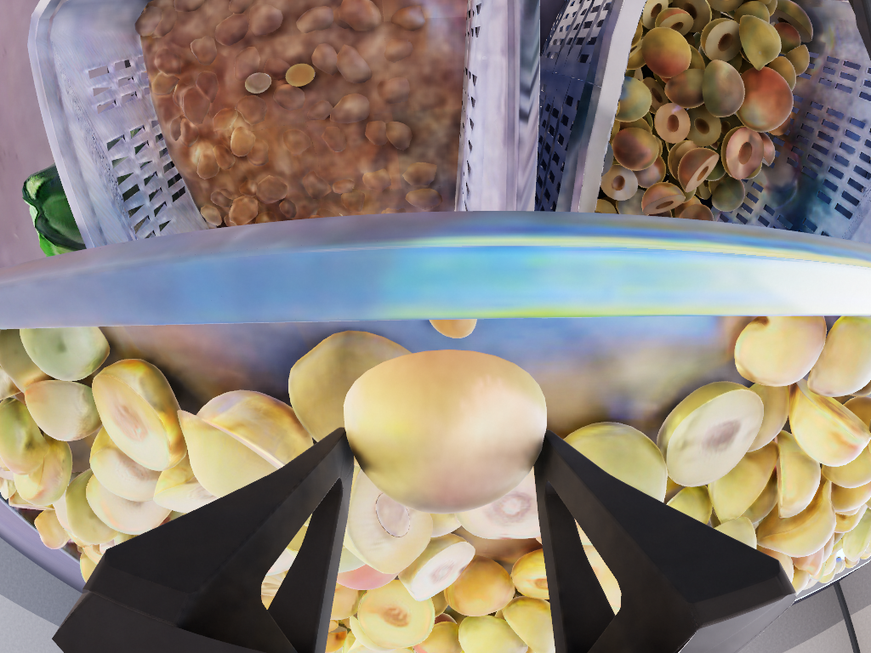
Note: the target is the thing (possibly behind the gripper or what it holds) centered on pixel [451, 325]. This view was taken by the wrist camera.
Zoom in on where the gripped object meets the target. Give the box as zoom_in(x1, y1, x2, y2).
zoom_in(340, 220, 650, 530)
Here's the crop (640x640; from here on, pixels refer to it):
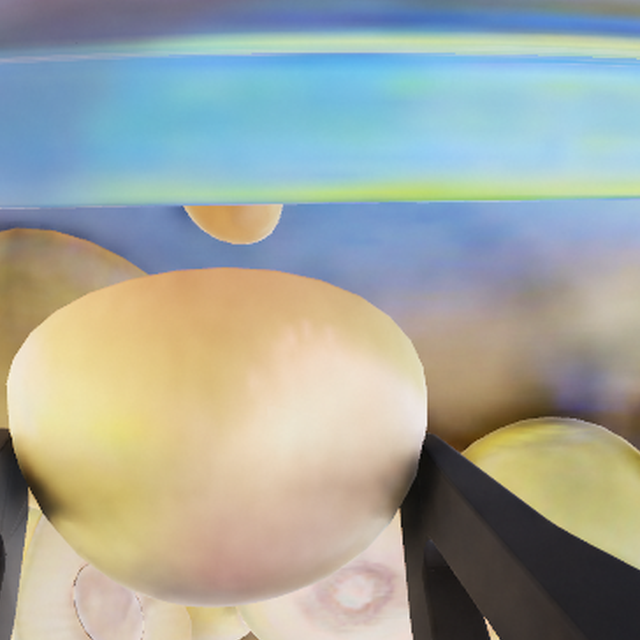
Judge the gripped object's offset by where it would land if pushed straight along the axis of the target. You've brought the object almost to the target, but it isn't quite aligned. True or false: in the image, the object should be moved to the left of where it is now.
False
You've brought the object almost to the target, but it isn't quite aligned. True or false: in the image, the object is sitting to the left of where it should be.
True
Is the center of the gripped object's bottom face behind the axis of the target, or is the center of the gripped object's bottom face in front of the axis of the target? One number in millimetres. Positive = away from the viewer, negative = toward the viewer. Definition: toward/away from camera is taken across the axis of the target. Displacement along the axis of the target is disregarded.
-3.9
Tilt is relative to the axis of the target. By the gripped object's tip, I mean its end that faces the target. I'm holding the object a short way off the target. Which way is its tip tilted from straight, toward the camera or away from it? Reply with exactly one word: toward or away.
toward
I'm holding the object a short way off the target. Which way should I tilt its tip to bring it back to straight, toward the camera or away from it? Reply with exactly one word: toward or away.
away
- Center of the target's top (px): [230, 217]
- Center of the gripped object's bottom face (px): [219, 410]
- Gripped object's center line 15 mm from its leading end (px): [218, 509]
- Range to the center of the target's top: 15.2 cm
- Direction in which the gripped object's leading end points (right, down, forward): [0.02, -0.68, 0.73]
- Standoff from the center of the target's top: 46.4 mm
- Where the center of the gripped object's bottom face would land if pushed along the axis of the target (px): [219, 199]
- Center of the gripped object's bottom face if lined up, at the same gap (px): [233, 427]
